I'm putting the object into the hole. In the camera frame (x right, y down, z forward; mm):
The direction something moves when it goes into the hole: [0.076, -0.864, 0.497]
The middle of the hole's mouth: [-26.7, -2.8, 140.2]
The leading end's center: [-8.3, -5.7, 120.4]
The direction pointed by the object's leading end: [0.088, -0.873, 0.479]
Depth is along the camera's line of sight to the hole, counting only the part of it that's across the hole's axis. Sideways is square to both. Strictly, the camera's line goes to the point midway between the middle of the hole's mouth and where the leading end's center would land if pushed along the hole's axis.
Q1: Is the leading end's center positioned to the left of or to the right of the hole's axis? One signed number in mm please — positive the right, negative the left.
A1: 15

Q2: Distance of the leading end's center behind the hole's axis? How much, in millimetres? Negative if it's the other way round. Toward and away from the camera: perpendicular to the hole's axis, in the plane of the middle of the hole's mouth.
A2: -22

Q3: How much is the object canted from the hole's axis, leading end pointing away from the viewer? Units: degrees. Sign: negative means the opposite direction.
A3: -1.2

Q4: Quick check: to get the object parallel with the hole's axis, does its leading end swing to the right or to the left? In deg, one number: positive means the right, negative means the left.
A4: -0.4
